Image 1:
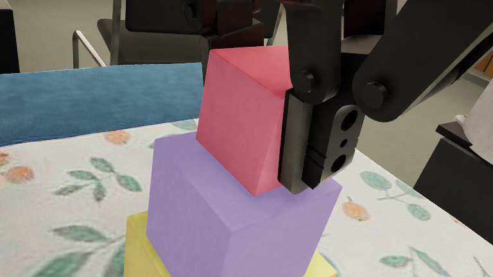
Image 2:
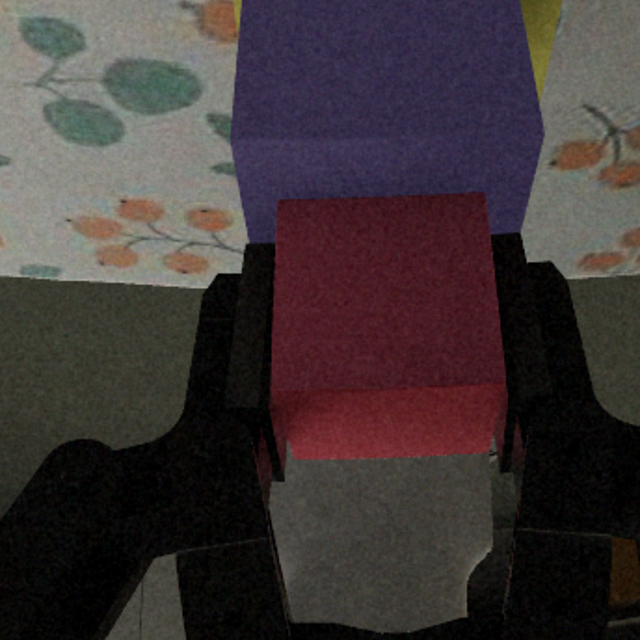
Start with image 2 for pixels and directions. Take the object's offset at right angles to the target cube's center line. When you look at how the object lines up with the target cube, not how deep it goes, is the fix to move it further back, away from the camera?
No
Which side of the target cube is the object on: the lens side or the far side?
the far side
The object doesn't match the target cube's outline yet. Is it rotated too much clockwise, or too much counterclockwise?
It's rotated too much counterclockwise.
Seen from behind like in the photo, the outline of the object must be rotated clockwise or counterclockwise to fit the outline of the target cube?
clockwise
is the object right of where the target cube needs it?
no
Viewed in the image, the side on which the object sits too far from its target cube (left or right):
Left
